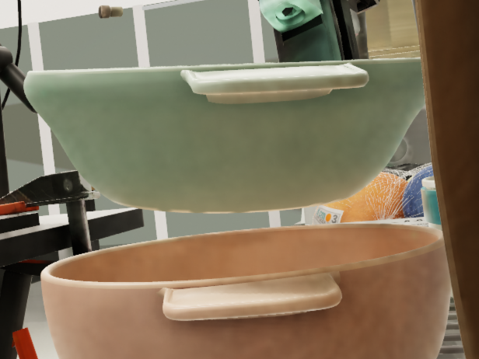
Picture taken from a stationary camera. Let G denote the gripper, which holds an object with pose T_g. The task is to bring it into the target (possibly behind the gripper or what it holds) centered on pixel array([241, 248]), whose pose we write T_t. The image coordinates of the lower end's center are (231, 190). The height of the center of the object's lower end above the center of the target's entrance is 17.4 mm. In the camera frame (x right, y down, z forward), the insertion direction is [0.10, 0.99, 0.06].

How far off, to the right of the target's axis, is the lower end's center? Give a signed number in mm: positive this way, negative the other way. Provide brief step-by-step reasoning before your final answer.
Lower end at (231, 190), target at (241, 248)
Gap along the axis ≈ 17.4 mm
Pushed straight in, it lands at (236, 246)
Its miss has a component of 4.3 px to the left
Scale that way ≈ 3.29 px/mm
Offset = 4.3 / 3.29 = 1.3 mm
So: -1.3
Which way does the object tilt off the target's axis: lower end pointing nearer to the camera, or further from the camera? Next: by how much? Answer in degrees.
6 degrees further
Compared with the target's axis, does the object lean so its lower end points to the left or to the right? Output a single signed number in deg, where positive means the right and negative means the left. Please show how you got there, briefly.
Lower end at (231, 190)
30 mm back along its center line: (228, 92)
If it were straight, that would be at (221, 92)
The difference has a component of 7.6 px to the right
At about 3.32 px/mm, that's 7.6 / 3.32 = 2.3 mm
Its rear end leans asin(2.3 / 30) = 4° that way, so its lower end points to the left
So: -4
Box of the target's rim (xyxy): [50, 224, 440, 283]
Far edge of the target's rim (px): (239, 230)
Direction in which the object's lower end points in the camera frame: [0.03, 0.98, 0.18]
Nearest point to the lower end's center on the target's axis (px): (235, 191)
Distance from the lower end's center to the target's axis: 5.7 mm
